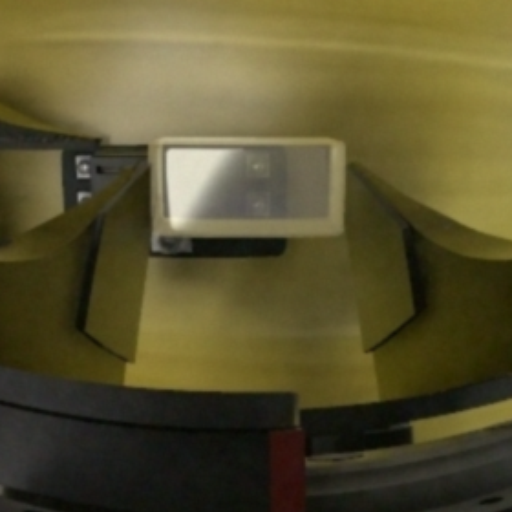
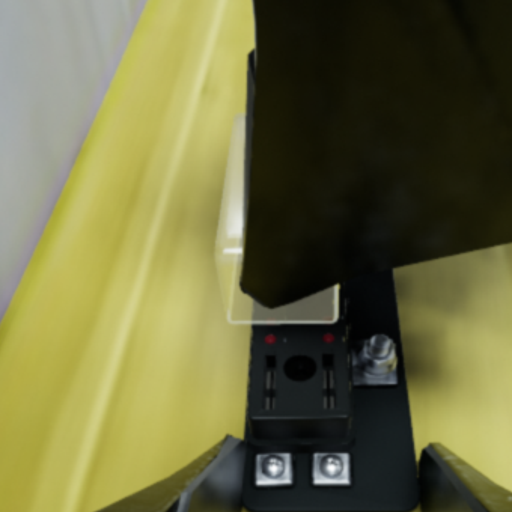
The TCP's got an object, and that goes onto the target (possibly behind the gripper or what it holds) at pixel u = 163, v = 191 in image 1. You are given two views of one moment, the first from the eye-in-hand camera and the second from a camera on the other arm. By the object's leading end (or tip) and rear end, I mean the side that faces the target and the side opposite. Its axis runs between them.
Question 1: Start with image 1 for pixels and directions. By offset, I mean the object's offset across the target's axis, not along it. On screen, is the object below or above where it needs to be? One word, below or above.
above
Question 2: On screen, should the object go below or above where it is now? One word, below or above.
below
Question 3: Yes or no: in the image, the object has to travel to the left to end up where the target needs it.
Yes
